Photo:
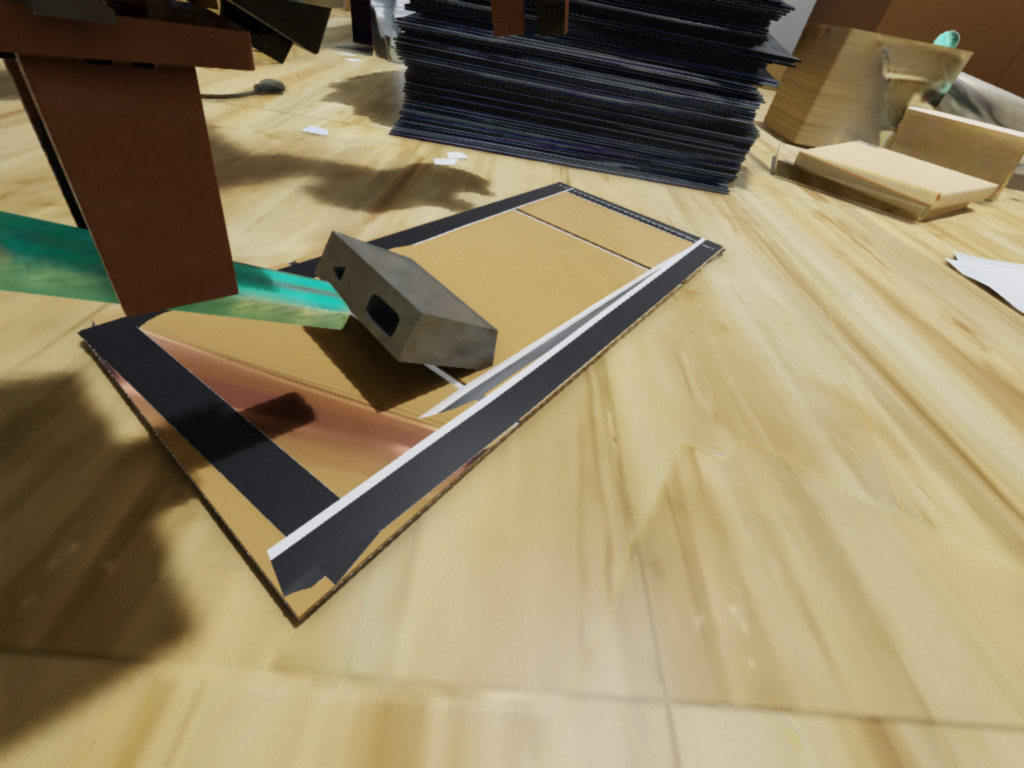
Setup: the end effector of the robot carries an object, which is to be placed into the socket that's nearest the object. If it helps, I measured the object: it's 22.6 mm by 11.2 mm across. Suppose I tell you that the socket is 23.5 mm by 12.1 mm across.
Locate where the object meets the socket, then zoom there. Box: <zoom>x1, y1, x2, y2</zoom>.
<zoom>180, 220, 440, 480</zoom>
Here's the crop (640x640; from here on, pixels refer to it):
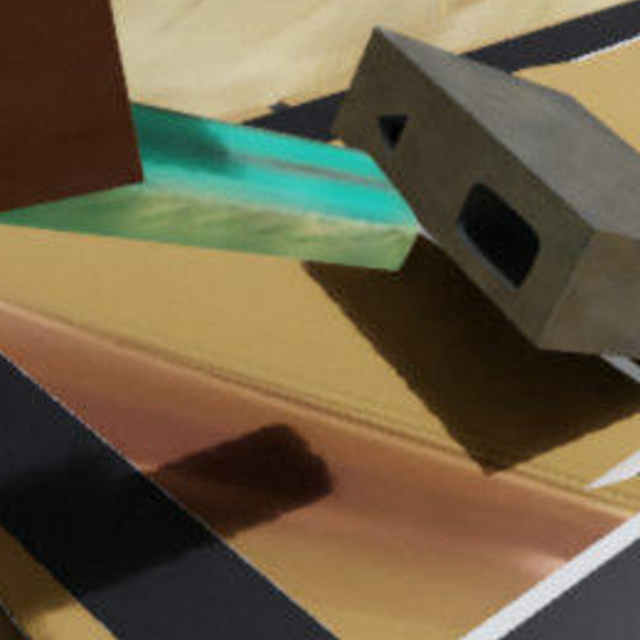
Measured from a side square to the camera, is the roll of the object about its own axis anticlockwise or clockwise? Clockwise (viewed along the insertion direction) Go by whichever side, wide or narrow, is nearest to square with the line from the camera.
clockwise
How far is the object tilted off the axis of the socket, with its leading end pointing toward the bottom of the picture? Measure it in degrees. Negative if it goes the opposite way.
-1.8
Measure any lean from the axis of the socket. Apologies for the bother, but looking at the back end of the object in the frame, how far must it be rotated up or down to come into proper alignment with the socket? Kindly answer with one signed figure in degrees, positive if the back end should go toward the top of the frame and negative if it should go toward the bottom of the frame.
+1.8°
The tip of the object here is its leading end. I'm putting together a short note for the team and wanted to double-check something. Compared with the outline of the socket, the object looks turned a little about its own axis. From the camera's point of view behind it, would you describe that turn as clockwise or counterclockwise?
Clockwise
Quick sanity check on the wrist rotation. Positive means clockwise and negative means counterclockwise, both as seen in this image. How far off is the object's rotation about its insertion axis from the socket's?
6.7°
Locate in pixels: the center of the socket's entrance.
(496, 235)
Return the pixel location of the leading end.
(385, 211)
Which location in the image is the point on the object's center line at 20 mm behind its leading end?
(269, 191)
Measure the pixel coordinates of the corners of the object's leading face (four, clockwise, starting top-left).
(369, 146), (430, 225), (401, 277), (343, 197)
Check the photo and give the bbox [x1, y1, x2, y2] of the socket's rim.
[455, 183, 540, 288]
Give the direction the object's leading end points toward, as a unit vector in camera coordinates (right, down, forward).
[0.54, 0.00, 0.84]
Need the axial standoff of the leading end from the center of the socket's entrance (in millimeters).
23.4 mm
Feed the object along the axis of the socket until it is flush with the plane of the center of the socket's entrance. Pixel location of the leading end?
(497, 234)
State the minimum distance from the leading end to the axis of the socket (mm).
0.4 mm
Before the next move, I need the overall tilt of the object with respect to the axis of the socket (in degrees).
2.4°
